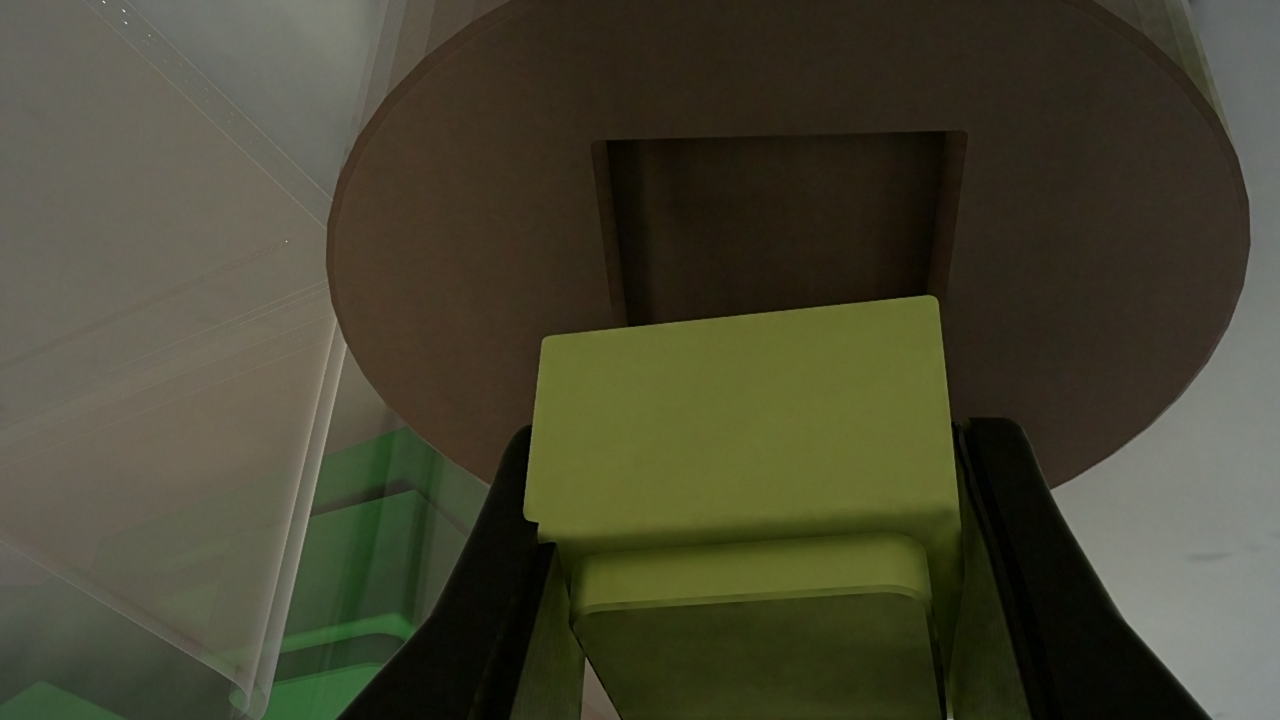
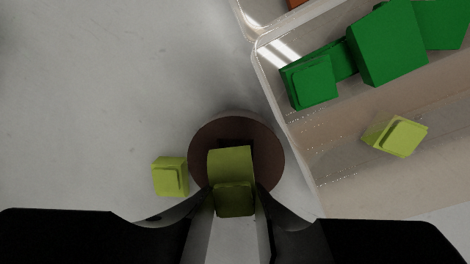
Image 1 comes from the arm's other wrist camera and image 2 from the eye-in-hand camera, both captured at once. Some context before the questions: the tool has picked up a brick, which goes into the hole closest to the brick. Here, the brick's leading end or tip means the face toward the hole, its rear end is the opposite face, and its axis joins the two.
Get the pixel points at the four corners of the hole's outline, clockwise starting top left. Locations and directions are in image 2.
[216, 138], [254, 139], [252, 186], [218, 185]
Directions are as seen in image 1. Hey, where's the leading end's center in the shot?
[778, 478]
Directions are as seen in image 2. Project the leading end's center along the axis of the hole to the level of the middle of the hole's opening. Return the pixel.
[235, 162]
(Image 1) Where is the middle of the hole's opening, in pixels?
[776, 319]
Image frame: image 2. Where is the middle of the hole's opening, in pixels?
[235, 163]
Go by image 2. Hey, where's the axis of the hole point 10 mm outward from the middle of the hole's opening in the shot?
[234, 169]
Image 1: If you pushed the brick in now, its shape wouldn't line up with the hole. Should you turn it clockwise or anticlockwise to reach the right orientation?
Turn it clockwise.
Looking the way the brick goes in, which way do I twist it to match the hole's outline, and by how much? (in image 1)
Clockwise, 9°
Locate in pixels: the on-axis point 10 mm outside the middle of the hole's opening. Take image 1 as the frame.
[779, 398]
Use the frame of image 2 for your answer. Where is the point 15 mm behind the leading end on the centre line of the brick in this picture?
[232, 185]
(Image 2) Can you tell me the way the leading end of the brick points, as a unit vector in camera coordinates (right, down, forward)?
[0.05, -0.31, 0.95]
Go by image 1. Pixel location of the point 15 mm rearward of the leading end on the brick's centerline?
[780, 625]
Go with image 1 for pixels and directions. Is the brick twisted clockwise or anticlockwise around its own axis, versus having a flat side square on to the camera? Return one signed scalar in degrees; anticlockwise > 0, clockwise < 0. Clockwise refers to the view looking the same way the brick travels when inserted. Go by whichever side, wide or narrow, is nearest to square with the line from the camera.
8
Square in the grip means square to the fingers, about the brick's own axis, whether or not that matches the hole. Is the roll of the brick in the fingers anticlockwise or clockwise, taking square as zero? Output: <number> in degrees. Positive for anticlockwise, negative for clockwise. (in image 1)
8
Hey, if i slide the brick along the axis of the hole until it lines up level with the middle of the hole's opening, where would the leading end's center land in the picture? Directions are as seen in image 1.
[774, 324]
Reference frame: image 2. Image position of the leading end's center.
[234, 174]
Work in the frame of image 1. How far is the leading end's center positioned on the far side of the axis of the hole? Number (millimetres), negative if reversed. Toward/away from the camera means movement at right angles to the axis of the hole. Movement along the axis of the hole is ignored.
0.7
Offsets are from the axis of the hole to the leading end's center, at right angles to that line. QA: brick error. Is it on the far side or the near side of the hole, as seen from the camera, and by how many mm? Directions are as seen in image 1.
Far side, 0.7 mm
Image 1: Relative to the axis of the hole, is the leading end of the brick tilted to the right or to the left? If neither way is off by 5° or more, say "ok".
ok
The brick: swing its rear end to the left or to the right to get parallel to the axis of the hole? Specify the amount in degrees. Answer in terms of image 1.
1° right
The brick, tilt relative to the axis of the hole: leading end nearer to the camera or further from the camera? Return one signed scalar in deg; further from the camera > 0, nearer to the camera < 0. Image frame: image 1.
-1
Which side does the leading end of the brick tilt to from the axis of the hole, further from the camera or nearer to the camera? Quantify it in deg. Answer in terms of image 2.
1° further
